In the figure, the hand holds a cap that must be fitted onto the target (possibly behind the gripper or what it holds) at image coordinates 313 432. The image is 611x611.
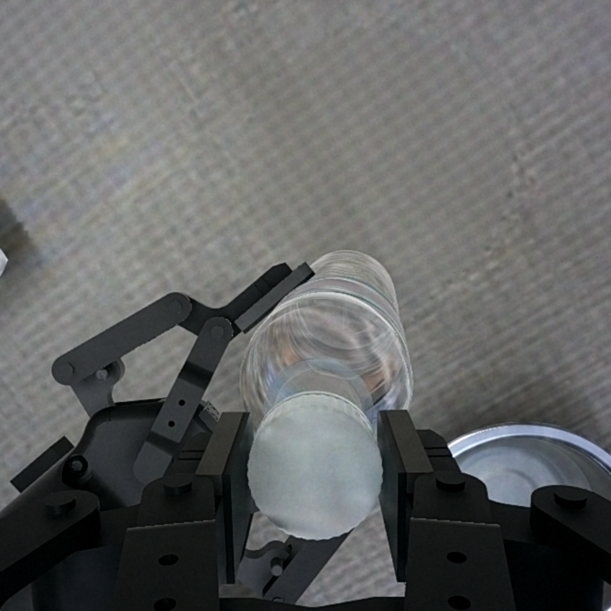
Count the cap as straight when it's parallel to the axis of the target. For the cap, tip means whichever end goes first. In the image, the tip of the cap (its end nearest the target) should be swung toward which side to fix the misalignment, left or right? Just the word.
right

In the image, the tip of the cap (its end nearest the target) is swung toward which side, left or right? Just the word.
left

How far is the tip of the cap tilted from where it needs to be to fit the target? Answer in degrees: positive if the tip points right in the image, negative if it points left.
-2°

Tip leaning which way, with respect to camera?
Away from the camera.

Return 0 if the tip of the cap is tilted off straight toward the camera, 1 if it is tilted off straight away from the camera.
1

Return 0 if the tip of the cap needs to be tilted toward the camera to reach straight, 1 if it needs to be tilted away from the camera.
0

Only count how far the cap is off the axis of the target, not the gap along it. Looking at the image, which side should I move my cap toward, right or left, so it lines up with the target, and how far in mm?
Left, 1.6 mm

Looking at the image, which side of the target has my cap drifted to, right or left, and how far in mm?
Right, 1.6 mm
